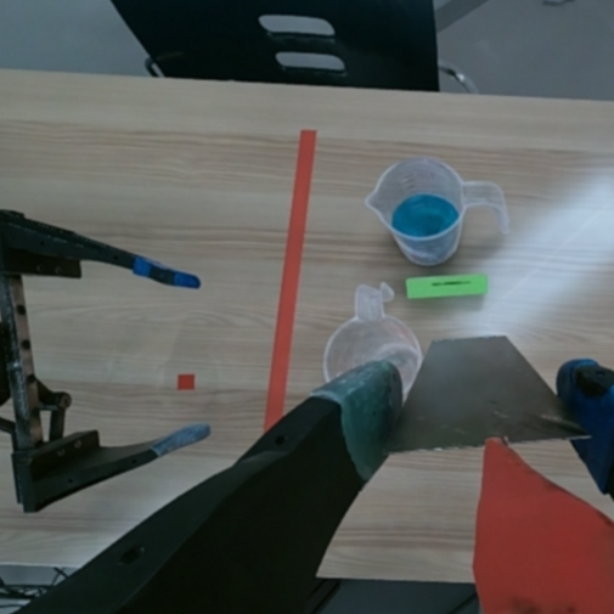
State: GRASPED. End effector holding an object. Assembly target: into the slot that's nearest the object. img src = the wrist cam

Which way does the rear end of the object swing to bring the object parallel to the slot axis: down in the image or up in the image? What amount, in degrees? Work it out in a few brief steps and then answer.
Leading end at (468, 338)
50 mm back along its center line: (474, 353)
If it were straight, that would be at (475, 361)
The difference has a component of 8.1 px up in the image
At about 2.06 px/mm, that's 8.1 / 2.06 = 3.9 mm
Its rear end leans asin(3.9 / 50) = 4° that way, so its leading end points down in the image
Final answer: down, 4°
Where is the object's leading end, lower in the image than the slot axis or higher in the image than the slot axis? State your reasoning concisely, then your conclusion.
Leading end at (468, 338), slot at (451, 283)
Gap along the axis ≈ 216.1 mm
Pushed straight in, it lands at (457, 296)
Its miss has a component of 13.3 px down in the image
Scale that way ≈ 0.9 px/mm
Offset = 13.3 / 0.9 = 14.8 mm
Final answer: lower
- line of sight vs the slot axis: 5°
